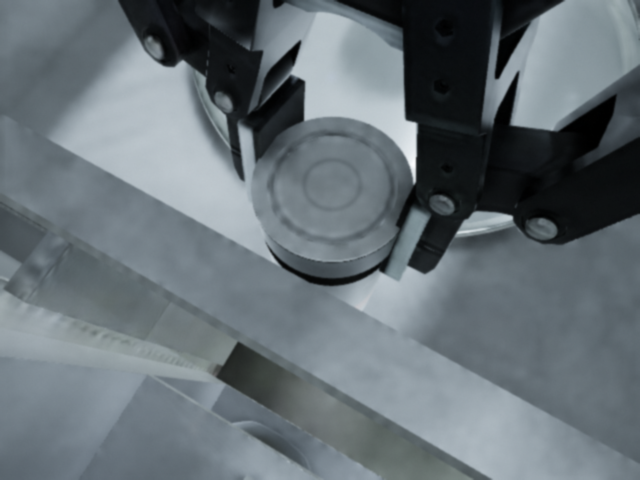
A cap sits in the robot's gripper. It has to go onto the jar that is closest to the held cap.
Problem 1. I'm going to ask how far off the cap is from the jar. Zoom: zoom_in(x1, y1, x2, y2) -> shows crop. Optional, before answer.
zoom_in(230, 60, 450, 280)
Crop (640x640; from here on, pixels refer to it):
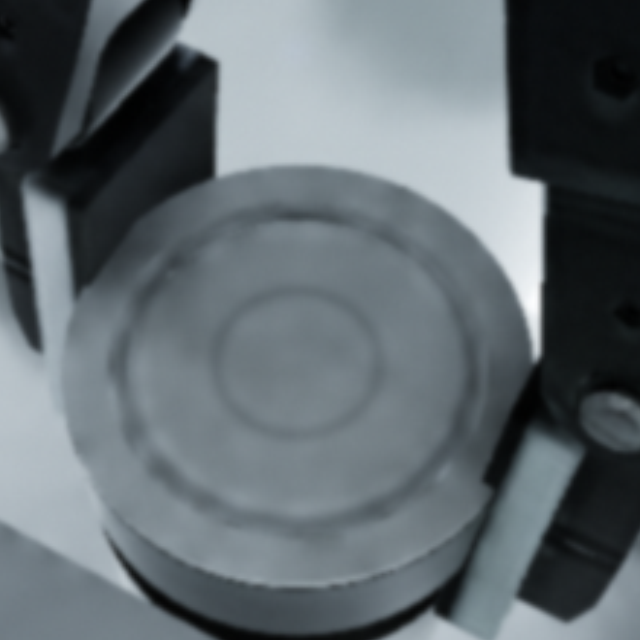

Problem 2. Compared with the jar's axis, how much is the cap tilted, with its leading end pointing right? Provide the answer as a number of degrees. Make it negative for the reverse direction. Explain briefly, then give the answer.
Leading end at (296, 427)
10 mm back along its center line: (297, 376)
If it were straight, that would be at (299, 383)
The difference has a component of 3.0 px left
At about 11.49 px/mm, that's 3.0 / 11.49 = 0.3 mm
Its back end leans asin(0.3 / 10) = 2° that way, so its leading end points right
=> 2

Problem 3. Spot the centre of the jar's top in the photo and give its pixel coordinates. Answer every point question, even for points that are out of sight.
(293, 458)

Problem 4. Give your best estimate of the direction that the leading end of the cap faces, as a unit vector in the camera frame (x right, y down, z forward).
[0.02, 0.38, 0.92]

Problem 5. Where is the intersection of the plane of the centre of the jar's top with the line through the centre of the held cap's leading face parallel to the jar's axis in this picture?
(294, 460)
